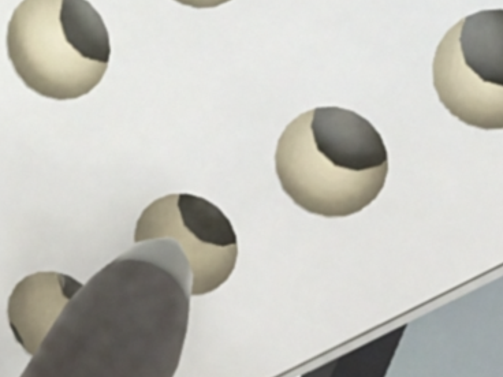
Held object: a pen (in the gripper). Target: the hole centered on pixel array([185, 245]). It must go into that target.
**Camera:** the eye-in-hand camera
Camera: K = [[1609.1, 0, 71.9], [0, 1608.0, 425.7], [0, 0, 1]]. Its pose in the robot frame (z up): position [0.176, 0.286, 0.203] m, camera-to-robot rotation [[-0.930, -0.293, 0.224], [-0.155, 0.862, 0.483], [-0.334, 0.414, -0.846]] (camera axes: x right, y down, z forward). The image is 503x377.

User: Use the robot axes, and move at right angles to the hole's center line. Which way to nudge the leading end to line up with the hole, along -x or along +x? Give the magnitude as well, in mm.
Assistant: 3.3 mm +x
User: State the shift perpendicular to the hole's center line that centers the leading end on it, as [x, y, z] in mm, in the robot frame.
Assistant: [3.3, 8.5, 0.0]
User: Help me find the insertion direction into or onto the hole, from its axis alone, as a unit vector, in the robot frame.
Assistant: [0.00, 0.00, -1.00]
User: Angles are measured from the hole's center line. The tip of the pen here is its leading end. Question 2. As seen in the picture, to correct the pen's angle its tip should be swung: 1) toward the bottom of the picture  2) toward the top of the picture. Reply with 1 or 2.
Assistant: 1
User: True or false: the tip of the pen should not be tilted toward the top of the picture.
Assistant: True
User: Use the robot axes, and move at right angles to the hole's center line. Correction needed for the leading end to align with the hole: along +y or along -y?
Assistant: +y
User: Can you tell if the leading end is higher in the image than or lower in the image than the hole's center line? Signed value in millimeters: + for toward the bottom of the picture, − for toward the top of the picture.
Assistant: -7.8
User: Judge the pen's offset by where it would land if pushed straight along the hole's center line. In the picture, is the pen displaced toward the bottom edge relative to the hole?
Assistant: No
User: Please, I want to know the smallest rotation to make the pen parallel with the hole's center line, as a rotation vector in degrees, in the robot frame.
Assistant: [1, 5, 0]
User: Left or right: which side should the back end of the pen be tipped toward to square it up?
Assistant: Left
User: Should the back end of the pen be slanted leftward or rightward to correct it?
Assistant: It should be slanted leftward.
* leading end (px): [169, 248]
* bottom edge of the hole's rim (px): [183, 296]
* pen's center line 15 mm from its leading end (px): [135, 310]
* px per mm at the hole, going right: 8.9
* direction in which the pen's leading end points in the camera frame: [0.25, -0.45, 0.86]
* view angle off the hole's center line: 25°
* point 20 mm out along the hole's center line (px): [129, 310]
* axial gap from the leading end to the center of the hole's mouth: 22.5 mm
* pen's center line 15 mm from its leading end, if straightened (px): [120, 304]
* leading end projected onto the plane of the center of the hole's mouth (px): [229, 181]
